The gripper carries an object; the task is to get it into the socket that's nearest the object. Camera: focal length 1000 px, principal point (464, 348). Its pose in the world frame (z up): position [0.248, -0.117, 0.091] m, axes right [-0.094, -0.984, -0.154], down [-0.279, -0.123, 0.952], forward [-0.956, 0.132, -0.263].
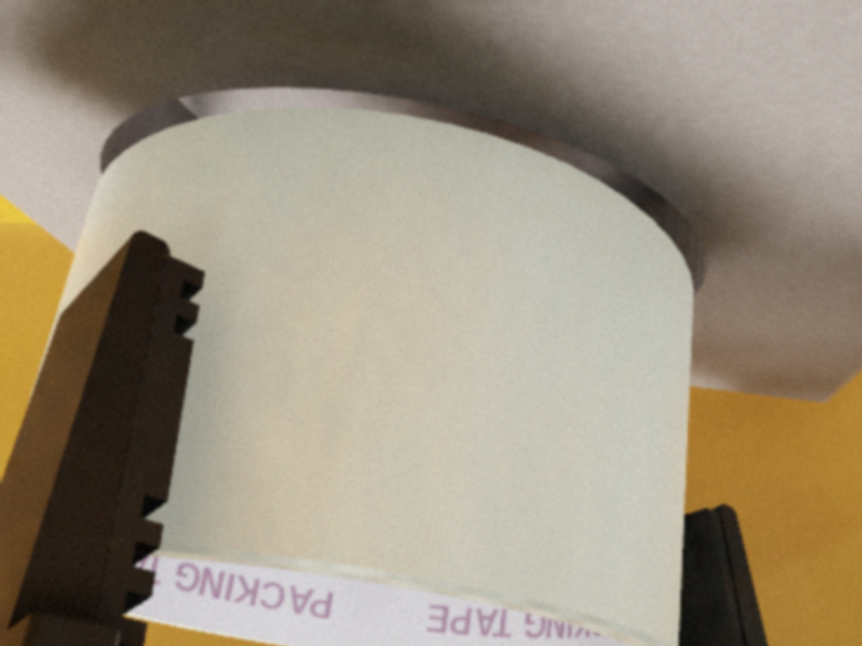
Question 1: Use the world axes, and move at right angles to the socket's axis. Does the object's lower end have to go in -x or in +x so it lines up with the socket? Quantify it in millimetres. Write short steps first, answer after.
Move right ≈ 0.5 mm, along [-0.22, -0.98, 0.00]
Move away from the camera ≈ 5.0 mm, along [-0.98, 0.22, 0.00]
x: 0.5 × -0.22 + 5.0 × -0.98 = -5.0 mm
So: -x, 5.0 mm
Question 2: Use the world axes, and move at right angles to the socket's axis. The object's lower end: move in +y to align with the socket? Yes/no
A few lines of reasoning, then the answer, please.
Move right ≈ 0.5 mm, along [-0.22, -0.98, 0.00]
Move away from the camera ≈ 5.0 mm, along [-0.98, 0.22, 0.00]
y: 0.5 × -0.98 + 5.0 × 0.22 = 0.6 mm
So: Yes
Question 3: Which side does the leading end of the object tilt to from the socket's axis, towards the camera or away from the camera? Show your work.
If it were straight, the object would be seen about 72° from end-on
It's seen about 65° from end-on
Its back end leans 72 - 65 = 7° towards the camera, so its leading end points away from the camera
So: Away
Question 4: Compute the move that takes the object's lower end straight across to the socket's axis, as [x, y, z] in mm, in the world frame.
[-5.0, 0.6, 0.0]
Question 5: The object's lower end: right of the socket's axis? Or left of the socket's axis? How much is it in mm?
Left, 0.5 mm
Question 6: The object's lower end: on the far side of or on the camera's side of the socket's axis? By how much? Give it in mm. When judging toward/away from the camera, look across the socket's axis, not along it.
Camera's side, 5.0 mm
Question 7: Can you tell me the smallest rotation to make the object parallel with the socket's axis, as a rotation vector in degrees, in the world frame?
[-2, -7, 0]
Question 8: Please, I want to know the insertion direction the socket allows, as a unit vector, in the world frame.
[0.00, 0.00, -1.00]
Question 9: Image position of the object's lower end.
(394, 284)
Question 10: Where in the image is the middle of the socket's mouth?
(405, 245)
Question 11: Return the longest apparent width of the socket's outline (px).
615 px
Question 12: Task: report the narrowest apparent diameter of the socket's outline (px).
224 px
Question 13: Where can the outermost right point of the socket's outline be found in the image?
(689, 300)
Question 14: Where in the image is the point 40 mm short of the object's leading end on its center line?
(347, 561)
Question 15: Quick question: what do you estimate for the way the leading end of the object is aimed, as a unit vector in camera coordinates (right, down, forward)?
[0.13, -0.92, 0.38]
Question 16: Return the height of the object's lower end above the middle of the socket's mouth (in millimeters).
8.0 mm
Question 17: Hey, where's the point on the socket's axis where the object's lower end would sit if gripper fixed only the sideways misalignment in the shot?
(396, 295)
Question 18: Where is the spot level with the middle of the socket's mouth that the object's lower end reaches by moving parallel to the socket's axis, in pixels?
(404, 233)
